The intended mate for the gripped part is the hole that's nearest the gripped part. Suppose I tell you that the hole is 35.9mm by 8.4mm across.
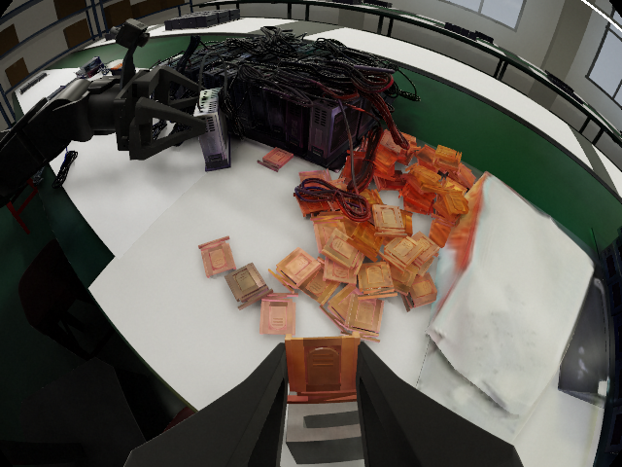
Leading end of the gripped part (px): (323, 400)
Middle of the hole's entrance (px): (340, 419)
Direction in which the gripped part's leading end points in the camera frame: [0.03, 0.99, 0.16]
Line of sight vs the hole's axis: 30°
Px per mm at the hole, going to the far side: 1.6
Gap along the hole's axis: 16.0 mm
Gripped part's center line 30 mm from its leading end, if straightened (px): (315, 357)
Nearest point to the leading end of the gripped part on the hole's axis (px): (338, 402)
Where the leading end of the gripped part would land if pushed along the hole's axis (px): (326, 417)

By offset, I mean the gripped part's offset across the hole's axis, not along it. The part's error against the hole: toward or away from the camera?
Away

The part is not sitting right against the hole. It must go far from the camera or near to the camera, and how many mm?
Near to the camera, by 2.4 mm.

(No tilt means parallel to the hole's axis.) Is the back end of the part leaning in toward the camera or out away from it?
away

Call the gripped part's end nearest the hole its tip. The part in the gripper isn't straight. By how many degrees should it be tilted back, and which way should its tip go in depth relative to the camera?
9°, tip away from the camera

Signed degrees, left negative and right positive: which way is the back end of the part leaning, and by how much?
+6°
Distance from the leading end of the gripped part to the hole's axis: 6.9 mm
